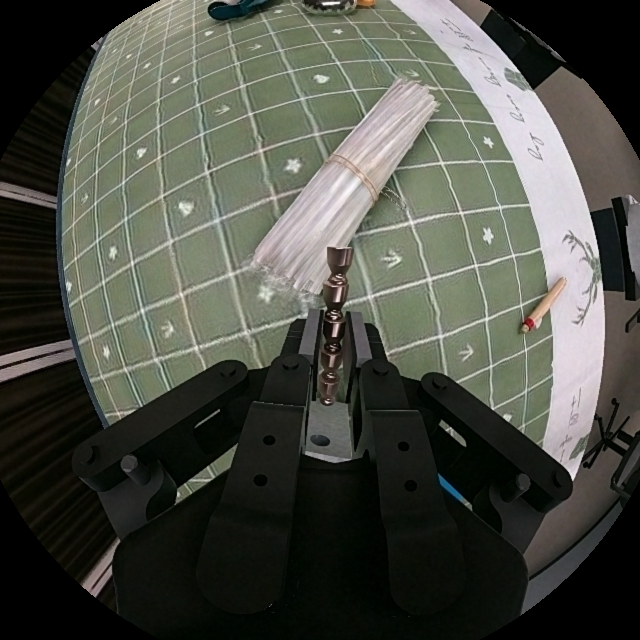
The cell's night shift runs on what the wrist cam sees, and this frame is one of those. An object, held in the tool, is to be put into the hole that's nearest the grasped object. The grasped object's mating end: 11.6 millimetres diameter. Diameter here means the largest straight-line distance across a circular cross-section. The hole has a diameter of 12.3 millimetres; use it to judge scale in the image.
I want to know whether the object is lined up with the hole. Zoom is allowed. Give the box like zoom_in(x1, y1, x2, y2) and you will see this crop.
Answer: zoom_in(220, 310, 390, 480)
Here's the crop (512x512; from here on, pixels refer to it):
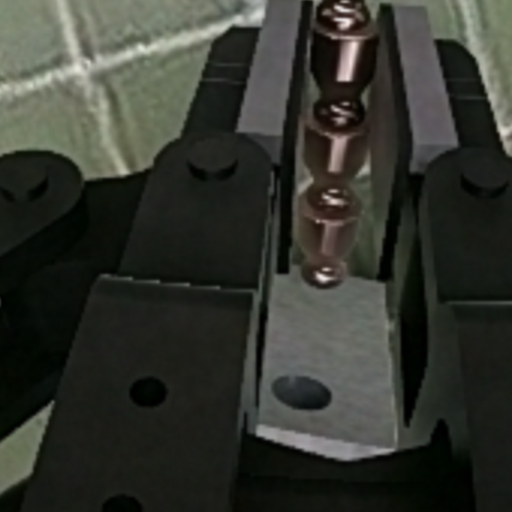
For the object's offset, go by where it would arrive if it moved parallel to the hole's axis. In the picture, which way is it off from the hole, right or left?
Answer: left
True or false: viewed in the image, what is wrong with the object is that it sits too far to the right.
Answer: False
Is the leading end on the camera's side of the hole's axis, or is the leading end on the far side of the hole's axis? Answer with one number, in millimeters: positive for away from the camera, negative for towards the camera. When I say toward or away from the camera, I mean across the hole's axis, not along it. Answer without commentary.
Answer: -4.1
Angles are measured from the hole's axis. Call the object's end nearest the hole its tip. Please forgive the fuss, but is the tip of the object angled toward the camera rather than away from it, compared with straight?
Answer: No
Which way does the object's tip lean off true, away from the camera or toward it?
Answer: Away
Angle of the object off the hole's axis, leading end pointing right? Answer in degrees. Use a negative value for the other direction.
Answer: 7
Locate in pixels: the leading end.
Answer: (322, 276)
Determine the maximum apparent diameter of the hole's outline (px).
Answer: 62 px
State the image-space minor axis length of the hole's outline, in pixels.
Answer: 34 px
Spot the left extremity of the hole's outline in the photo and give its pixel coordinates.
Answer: (271, 384)
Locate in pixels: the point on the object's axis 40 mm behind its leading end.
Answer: (340, 70)
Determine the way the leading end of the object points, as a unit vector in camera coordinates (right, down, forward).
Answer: [-0.06, 0.94, 0.33]
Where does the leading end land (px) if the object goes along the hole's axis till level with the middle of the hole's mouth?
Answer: (290, 401)
